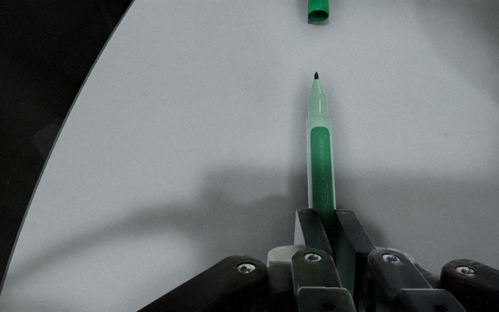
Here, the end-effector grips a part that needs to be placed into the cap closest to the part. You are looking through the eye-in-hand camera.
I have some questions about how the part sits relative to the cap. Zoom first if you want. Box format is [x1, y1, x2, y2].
[210, 0, 370, 160]
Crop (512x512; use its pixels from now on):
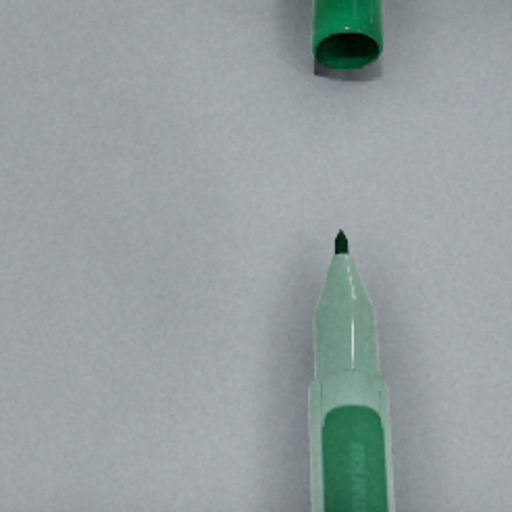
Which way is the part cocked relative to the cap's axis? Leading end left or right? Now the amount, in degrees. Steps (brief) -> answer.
Leading end at (340, 228)
30 mm back along its center line: (349, 422)
If it were straight, that would be at (340, 434)
The difference has a component of 8.9 px right
At about 7.76 px/mm, that's 8.9 / 7.76 = 1.1 mm
Its back end leans asin(1.1 / 30) = 2° that way, so its leading end points left
Final answer: left, 2°
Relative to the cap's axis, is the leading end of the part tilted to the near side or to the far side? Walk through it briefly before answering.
If it were straight, the part would be seen about 63° from end-on
It's seen about 56° from end-on
Its back end leans 63 - 56 = 7° to the near side, so its leading end points to the far side
Final answer: far side
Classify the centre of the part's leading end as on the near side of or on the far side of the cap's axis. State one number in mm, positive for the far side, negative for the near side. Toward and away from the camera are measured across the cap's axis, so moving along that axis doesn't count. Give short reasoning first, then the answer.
Leading end at (340, 228), cap at (347, 50)
Gap along the axis ≈ 29.7 mm
Pushed straight in, it lands at (340, 40)
Its miss has a component of 10.3 px to the near side
Scale that way ≈ 4.06 px/mm
Offset = 10.3 / 4.06 = 2.5 mm
Final answer: -2.5
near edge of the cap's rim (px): (347, 32)
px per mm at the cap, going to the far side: 4.0
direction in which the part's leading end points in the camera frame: [0.02, -0.91, 0.41]
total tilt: 7°
